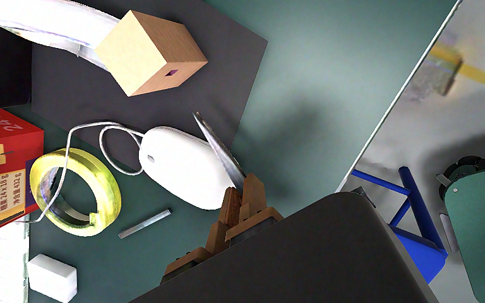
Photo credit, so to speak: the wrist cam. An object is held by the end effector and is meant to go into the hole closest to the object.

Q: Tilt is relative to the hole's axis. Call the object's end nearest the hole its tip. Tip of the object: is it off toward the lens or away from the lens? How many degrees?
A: Away from the lens, 12°
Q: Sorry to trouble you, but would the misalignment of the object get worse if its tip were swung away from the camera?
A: Yes
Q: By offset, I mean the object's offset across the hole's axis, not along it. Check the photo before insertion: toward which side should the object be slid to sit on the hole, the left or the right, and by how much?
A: The right, 2.1 mm
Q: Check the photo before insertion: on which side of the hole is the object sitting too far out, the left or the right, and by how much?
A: The left, 2.1 mm
